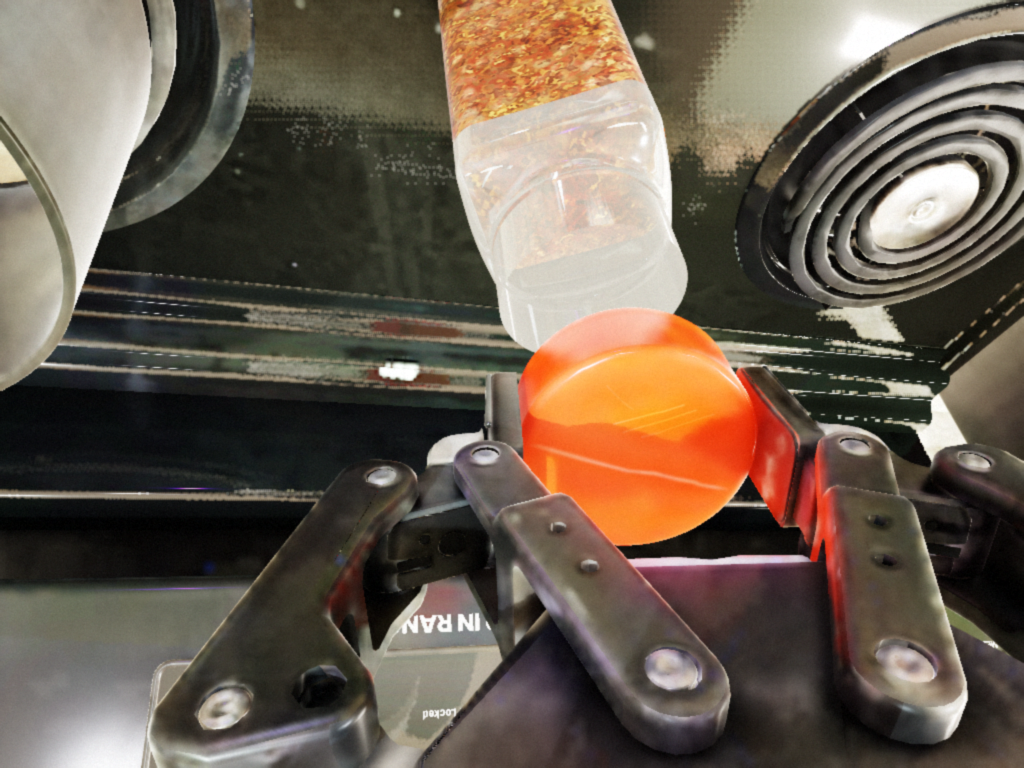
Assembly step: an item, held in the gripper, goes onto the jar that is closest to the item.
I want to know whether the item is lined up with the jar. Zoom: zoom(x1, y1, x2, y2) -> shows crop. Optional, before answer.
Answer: zoom(420, 130, 800, 510)
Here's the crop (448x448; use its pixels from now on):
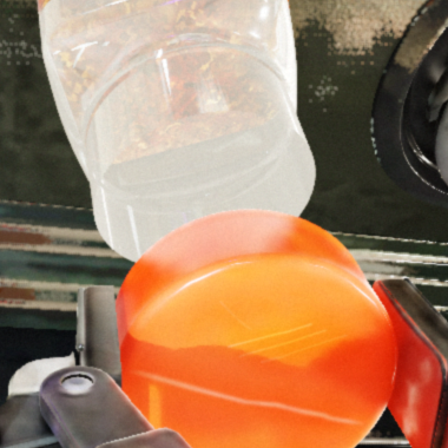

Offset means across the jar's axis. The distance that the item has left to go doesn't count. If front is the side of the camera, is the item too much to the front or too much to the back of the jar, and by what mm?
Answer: Too much to the back, 12.0 mm.

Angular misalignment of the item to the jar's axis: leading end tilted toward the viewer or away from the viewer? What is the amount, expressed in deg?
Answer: Away, 24°

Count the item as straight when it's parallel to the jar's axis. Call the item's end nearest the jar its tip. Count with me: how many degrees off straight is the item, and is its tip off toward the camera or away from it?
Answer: 24 degrees, away from the camera.

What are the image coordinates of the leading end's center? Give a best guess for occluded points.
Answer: (238, 326)

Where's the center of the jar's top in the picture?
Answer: (204, 200)

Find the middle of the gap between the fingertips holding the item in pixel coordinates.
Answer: (238, 317)

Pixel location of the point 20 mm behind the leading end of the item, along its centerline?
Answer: (255, 380)

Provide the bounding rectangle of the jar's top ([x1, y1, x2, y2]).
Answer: [94, 111, 315, 270]

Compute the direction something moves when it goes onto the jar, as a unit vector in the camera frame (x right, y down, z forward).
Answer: [-0.11, -0.80, 0.59]

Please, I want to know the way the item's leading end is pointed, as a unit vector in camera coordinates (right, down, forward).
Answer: [-0.03, -0.49, 0.87]

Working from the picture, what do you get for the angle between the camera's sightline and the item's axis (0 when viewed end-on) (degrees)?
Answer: 33°

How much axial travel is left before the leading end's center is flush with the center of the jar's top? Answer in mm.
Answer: 27.3 mm

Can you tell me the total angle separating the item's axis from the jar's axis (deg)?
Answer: 24°
